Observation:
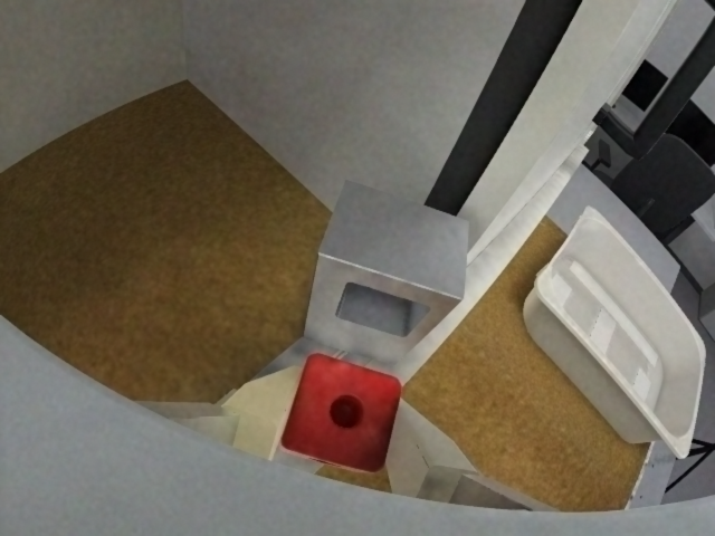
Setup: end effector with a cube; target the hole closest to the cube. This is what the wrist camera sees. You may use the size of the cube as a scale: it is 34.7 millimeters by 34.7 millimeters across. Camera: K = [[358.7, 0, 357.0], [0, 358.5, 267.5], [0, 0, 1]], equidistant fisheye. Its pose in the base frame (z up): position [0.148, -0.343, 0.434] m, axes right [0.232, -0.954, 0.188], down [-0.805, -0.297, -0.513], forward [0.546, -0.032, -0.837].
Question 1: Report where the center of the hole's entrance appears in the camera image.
[379, 312]
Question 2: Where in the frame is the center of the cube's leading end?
[348, 375]
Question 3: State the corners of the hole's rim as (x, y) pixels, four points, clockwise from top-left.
[347, 280], [433, 307], [405, 338], [334, 316]
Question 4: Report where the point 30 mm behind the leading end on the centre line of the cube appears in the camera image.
[328, 450]
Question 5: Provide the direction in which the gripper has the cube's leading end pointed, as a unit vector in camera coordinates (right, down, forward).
[0.24, -0.80, 0.55]
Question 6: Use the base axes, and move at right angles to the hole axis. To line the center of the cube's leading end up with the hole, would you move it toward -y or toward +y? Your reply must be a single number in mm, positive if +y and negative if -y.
-6.4
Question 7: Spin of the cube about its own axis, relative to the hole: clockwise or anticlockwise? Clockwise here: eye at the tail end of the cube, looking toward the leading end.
clockwise
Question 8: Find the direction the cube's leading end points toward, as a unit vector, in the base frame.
[1.00, -0.01, -0.01]
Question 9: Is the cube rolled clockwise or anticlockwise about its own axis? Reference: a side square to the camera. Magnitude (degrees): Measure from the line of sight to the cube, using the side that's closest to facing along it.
clockwise, 8°
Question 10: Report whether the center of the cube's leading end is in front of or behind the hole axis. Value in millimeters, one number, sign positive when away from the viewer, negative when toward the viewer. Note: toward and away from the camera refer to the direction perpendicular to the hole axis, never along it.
-3.9
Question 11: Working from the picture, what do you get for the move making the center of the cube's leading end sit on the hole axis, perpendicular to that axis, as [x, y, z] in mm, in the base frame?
[0.0, -6.4, -3.2]
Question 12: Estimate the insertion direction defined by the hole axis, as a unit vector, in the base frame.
[1.00, 0.00, 0.00]
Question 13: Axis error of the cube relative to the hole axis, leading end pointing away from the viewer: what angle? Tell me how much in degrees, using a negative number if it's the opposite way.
1
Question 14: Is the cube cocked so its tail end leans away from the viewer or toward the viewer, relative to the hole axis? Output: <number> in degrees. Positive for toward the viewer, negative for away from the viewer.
1
